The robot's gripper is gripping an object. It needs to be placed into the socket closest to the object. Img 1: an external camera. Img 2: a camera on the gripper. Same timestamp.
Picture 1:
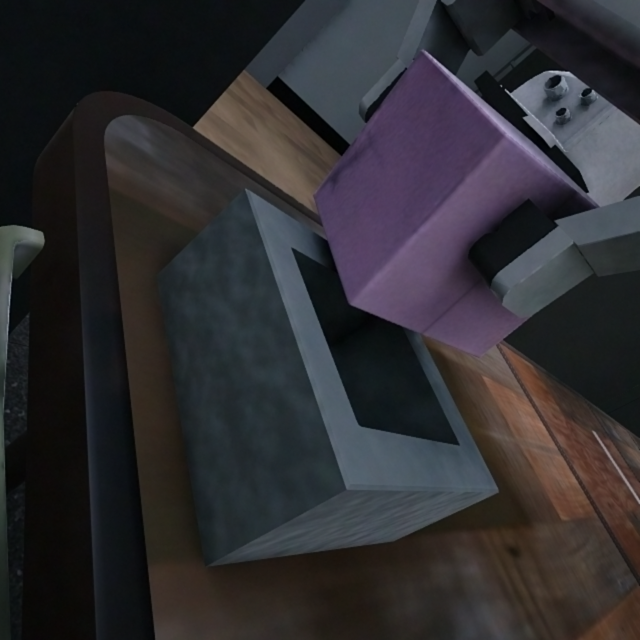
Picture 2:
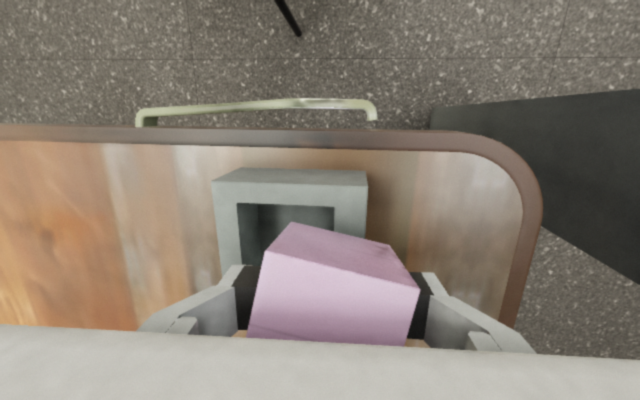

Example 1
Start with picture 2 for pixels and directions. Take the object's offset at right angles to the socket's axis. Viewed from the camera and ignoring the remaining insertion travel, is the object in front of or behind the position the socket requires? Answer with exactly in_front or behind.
behind
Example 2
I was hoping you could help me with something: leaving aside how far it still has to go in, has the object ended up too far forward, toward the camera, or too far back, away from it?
back
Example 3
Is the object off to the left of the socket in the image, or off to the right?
It's off to the right.
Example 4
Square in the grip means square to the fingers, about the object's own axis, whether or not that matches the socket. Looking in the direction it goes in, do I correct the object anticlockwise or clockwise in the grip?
anticlockwise
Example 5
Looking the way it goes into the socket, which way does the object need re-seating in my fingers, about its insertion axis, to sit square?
Counterclockwise
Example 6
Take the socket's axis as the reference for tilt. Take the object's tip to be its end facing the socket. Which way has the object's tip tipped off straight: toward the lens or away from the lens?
Away from the lens, by 12°.
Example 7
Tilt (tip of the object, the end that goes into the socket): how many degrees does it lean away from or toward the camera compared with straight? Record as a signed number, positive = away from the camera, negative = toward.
12°
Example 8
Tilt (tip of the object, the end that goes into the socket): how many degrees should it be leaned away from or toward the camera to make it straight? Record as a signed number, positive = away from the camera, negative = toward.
-12°
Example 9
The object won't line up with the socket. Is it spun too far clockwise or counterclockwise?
It's spun 12° too far clockwise.
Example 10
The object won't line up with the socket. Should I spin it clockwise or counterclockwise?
Spin it 12° counterclockwise.
